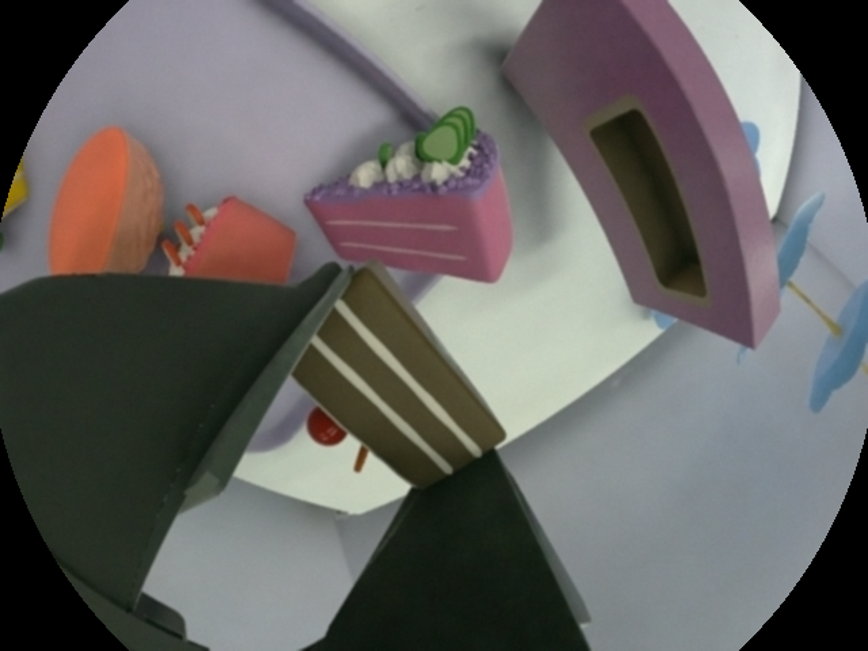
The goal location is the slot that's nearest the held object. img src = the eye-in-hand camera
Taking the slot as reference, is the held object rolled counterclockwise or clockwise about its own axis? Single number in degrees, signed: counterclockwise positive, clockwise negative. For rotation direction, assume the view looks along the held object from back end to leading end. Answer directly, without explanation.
-3
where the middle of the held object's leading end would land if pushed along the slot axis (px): (648, 204)
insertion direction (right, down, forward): [0.82, -0.57, -0.08]
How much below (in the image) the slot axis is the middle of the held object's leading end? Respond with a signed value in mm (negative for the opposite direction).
-3.3
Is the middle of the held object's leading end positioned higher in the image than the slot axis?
yes
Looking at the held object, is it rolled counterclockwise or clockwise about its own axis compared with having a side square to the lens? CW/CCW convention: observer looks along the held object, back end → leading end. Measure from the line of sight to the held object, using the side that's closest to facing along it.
clockwise
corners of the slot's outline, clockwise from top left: (586, 131), (637, 105), (711, 300), (658, 286)
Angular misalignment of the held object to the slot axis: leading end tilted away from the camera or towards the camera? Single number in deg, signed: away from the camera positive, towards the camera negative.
1
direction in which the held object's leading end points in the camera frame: [0.81, -0.59, -0.07]
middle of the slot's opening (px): (656, 210)
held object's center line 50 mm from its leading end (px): (320, 435)
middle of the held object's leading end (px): (445, 348)
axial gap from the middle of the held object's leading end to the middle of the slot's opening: 84.7 mm
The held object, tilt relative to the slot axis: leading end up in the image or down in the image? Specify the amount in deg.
up, 1°
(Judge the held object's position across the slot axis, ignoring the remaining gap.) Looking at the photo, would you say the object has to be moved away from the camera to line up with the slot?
No
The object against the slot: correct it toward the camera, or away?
toward the camera
